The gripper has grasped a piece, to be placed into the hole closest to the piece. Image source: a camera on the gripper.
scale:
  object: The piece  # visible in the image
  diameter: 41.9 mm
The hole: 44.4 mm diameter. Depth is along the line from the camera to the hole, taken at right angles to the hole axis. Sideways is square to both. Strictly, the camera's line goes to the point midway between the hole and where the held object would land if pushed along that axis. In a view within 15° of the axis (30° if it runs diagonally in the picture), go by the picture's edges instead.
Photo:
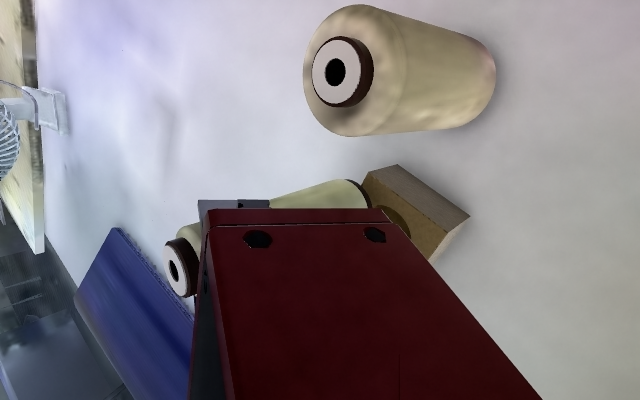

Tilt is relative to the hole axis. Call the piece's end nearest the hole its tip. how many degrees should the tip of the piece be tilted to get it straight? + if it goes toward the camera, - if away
-7°
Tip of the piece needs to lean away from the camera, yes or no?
Yes
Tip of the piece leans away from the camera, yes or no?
No
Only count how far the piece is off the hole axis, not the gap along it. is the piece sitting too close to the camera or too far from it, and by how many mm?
too far from the camera, 2.9 mm
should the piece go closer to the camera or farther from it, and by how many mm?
closer to the camera, 2.9 mm
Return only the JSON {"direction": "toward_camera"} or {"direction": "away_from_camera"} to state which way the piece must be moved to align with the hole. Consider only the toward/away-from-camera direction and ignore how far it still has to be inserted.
{"direction": "toward_camera"}
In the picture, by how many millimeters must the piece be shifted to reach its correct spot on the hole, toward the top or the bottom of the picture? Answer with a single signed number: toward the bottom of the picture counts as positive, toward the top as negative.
+26.5 mm
